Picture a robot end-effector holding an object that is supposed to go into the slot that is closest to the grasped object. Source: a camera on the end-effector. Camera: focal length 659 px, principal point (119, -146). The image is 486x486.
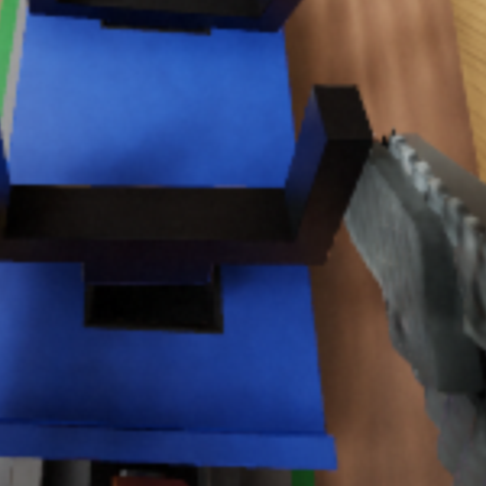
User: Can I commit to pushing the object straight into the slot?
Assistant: Not yet. Swing the object's back end 4° right and 20° toward the bottom of the picture, pivoting on its leading end. Shift the object 2.5 mm right and 3.3 mm toward the bottom of the picture. Then slide it straight in.
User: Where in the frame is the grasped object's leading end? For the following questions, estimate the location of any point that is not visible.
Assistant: (145, 262)
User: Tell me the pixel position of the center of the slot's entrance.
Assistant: (153, 288)
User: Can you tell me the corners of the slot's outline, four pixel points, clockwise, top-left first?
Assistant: (93, 252), (214, 259), (217, 326), (89, 320)
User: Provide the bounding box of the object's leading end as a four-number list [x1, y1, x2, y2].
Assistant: [85, 238, 206, 288]
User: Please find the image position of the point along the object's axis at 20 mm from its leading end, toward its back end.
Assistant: (148, 200)
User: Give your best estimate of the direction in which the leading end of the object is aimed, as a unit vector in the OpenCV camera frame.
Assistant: [0.00, 0.81, 0.58]
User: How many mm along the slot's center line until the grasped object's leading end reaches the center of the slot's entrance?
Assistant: Unclear when looking along the axis: roughly 2 to 16 mm. A side view would settle it.
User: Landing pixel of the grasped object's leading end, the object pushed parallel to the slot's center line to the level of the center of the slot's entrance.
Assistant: (139, 266)
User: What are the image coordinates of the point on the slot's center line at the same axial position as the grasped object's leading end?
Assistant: (161, 287)
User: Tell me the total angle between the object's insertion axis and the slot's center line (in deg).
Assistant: 20
